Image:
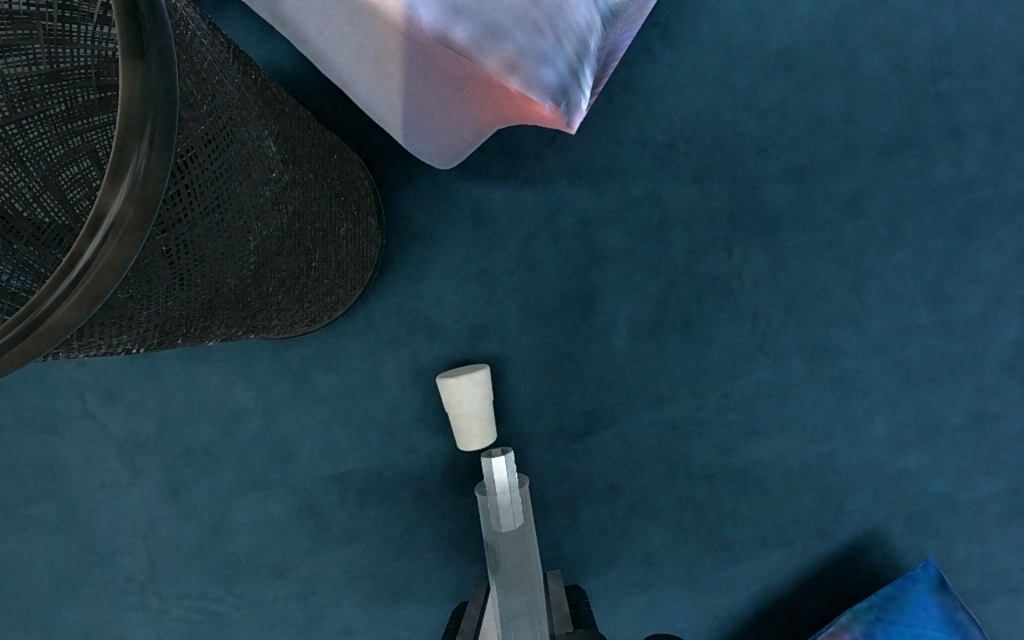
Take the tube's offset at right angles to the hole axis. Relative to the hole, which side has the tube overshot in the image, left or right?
Right
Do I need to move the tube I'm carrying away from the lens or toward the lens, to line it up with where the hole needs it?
I need to move it away from the lens.
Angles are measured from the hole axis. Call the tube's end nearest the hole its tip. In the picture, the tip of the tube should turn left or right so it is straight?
left
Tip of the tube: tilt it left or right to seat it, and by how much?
Left by 3°
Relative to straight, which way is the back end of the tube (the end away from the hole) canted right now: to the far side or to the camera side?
Camera side
